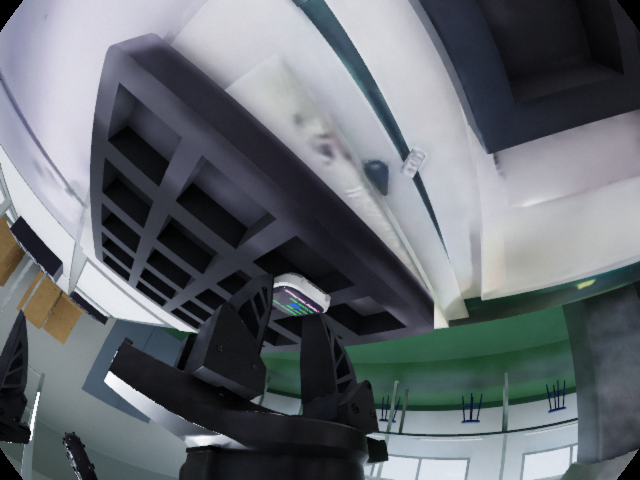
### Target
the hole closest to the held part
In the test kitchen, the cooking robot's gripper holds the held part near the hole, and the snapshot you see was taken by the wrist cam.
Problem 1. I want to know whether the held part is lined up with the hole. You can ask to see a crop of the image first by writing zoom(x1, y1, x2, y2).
zoom(200, 170, 400, 370)
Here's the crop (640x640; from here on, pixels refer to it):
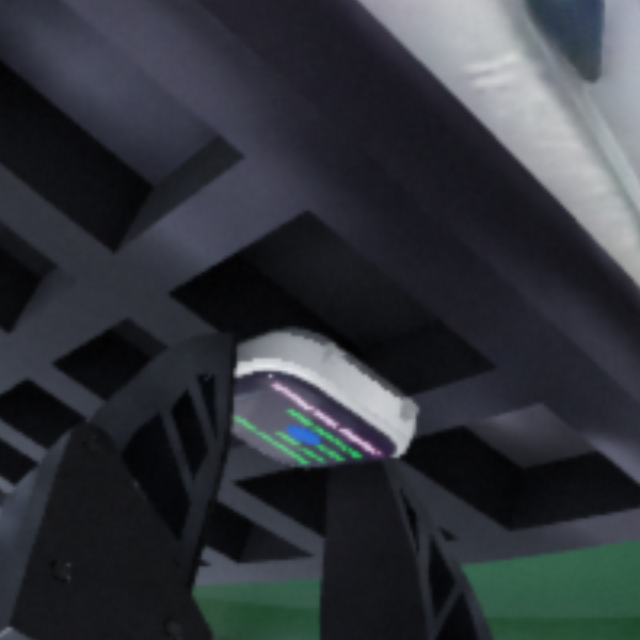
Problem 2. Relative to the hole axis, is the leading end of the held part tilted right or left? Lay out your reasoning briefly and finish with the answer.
Leading end at (307, 378)
10 mm back along its center line: (290, 419)
If it were straight, that would be at (292, 418)
The difference has a component of 2.2 px left
At about 4.98 px/mm, that's 2.2 / 4.98 = 0.4 mm
Its rear end leans asin(0.4 / 10) = 2° that way, so its leading end points right
Answer: Right
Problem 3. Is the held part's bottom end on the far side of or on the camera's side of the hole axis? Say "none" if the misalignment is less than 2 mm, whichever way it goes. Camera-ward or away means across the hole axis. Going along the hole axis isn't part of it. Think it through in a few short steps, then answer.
Leading end at (307, 378), hole at (326, 330)
Gap along the axis ≈ 14.8 mm
Pushed straight in, it lands at (327, 322)
Its miss has a component of 8.6 px towards the camera
Scale that way ≈ 2.48 px/mm
Offset = 8.6 / 2.48 = 3.5 mm
Answer: Camera's side
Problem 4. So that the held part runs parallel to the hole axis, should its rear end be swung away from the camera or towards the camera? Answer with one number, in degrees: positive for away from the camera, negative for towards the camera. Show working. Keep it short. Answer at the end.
Leading end at (307, 378)
10 mm back along its center line: (290, 419)
If it were straight, that would be at (292, 418)
The difference has a component of 1.9 px away from the camera
At about 2.17 px/mm, that's 1.9 / 2.17 = 0.9 mm
Its rear end leans asin(0.9 / 10) = 5° that way, so its leading end points towards the camera
Answer: -5
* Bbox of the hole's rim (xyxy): [165, 208, 500, 418]
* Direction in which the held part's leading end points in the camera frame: [0.31, -0.75, 0.58]
